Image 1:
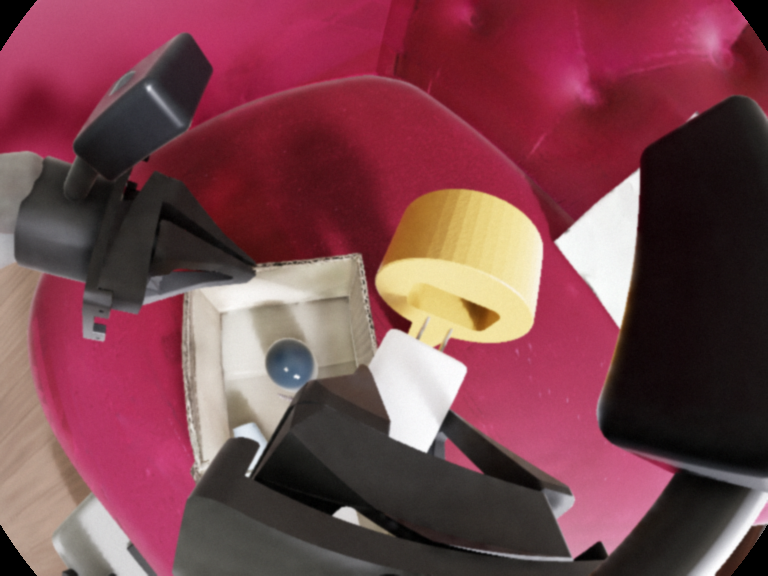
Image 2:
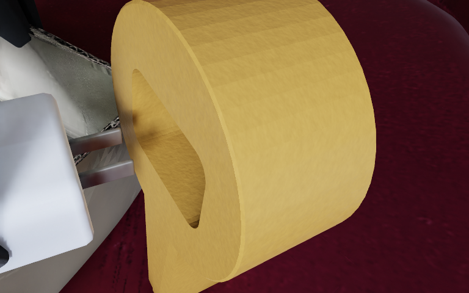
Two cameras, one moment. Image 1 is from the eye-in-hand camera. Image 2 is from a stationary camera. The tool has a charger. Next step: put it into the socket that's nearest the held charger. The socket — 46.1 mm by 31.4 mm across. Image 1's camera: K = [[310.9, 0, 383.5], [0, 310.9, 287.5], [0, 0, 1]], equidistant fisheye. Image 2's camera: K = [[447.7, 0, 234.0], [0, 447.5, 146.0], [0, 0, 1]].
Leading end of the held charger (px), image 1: (439, 323)
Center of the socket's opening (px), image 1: (451, 309)
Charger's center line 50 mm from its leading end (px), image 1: (392, 415)
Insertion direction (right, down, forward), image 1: [0.36, -0.84, 0.41]
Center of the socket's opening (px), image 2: (163, 148)
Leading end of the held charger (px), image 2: (127, 150)
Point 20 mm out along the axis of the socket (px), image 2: (97, 169)
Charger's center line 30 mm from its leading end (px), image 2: (16, 179)
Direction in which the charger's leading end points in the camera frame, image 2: [0.90, -0.26, 0.34]
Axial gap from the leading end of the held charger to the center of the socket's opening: 9.6 mm
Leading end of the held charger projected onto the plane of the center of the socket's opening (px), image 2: (158, 140)
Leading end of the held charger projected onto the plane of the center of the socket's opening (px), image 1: (444, 306)
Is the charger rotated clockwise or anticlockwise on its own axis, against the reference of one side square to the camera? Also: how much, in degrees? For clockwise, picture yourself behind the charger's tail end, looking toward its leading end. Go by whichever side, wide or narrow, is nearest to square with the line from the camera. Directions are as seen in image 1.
Clockwise, 7°
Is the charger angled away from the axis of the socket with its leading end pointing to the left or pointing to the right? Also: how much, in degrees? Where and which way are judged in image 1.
Right, 7°
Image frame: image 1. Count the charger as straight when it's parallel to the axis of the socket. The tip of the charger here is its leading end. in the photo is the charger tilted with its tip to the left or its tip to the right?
right
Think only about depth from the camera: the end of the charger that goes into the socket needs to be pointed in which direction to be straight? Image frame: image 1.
Away from the camera
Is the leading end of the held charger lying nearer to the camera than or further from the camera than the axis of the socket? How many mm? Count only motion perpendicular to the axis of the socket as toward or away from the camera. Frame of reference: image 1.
Nearer, 0.3 mm
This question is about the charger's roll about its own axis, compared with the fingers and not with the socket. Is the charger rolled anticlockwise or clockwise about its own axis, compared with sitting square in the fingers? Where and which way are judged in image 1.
Anticlockwise
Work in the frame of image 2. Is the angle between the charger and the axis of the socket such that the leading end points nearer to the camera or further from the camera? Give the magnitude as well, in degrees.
Nearer, 7°
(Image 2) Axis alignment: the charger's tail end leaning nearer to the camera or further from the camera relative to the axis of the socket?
Further
